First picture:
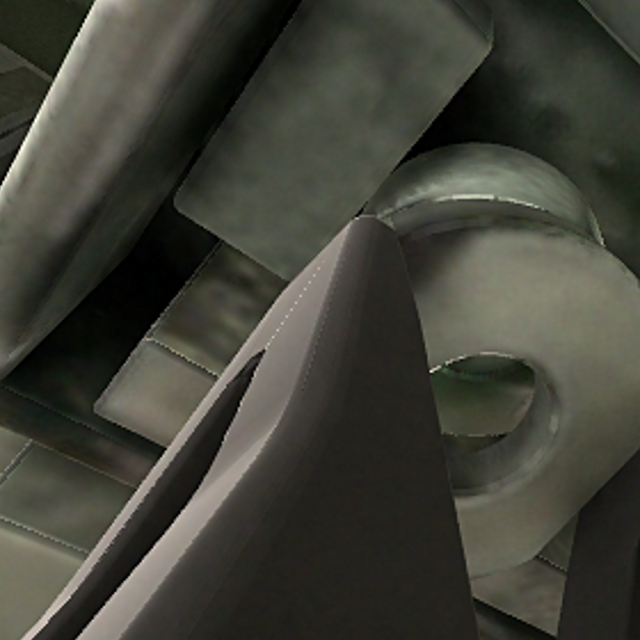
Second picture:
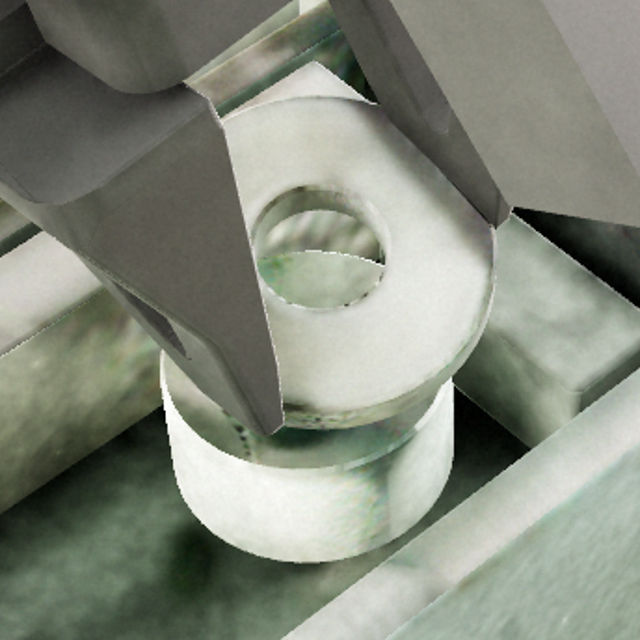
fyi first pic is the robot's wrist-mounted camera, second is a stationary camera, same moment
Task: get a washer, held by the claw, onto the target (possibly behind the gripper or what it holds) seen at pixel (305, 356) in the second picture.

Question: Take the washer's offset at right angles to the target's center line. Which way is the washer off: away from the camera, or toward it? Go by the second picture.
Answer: away
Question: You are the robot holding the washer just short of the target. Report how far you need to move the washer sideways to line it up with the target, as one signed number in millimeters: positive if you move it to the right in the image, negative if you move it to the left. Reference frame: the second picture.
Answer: -3.1 mm
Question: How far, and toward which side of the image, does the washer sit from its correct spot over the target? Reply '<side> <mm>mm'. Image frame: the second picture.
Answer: right 3.1mm
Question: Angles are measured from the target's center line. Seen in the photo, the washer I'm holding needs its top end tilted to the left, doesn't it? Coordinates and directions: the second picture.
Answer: Yes
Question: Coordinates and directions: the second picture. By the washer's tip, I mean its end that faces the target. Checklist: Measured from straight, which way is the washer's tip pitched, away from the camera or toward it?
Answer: The tip is pitched 16° away from the camera.
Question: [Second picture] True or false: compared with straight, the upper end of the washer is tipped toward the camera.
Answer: True
